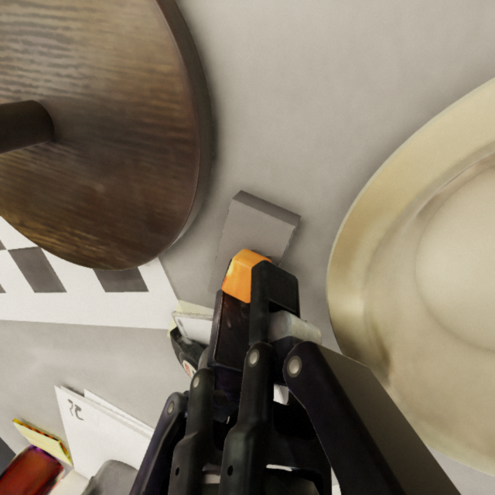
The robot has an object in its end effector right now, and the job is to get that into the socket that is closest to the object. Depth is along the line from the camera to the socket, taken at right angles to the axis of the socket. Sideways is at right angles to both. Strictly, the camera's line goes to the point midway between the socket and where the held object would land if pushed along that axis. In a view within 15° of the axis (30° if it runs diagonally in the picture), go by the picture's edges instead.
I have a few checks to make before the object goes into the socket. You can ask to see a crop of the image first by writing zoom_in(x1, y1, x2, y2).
zoom_in(220, 220, 340, 340)
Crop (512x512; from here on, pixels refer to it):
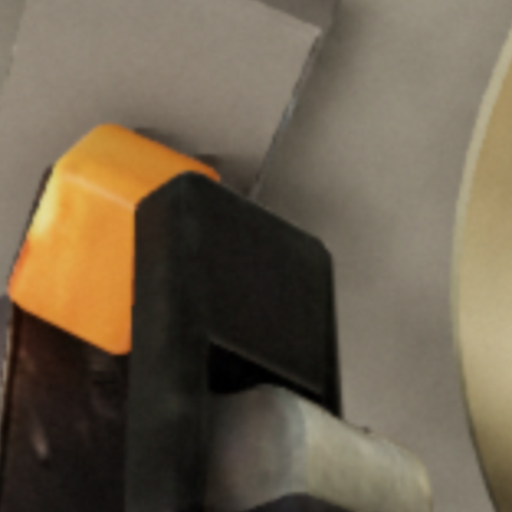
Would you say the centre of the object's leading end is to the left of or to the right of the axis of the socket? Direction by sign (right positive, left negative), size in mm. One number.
1.8
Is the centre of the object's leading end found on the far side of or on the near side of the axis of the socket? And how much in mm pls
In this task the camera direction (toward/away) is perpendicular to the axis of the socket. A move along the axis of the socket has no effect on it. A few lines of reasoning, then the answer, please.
Leading end at [136, 213], socket at [92, 254]
Gap along the axis ≈ 2.5 mm
Pushed straight in, it lands at [144, 201]
Its miss has a component of 73.1 px to the near side
Scale that way ≈ 6.53 px/mm
Offset = 73.1 / 6.53 = 11.2 mm
=> Near side, 11.2 mm
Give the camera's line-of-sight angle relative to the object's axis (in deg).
37 degrees
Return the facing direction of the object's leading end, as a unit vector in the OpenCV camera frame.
[0.45, -0.35, 0.82]
